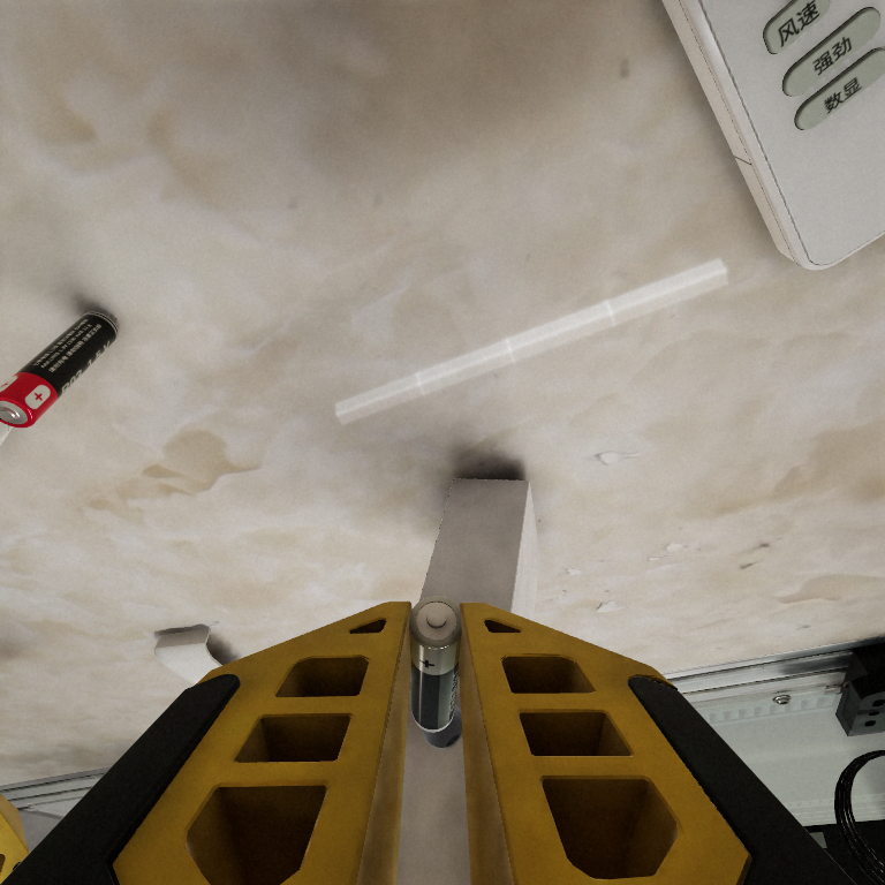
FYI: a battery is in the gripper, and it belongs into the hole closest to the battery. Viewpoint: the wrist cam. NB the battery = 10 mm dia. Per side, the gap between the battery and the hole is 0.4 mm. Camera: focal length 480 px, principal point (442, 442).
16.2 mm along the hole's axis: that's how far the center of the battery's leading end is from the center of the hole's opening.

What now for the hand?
Tilt the battery's rear end 14° left, pivoting on its leading end. Shift the battery 1.1 mm left and 2.0 mm toward the top of the picture. Then slide it straight in.
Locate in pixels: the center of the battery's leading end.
(433, 710)
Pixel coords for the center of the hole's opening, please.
(442, 724)
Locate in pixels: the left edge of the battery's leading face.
(411, 710)
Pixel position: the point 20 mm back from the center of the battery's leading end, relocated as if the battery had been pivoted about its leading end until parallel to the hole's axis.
(411, 676)
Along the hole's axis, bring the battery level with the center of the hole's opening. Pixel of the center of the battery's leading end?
(447, 732)
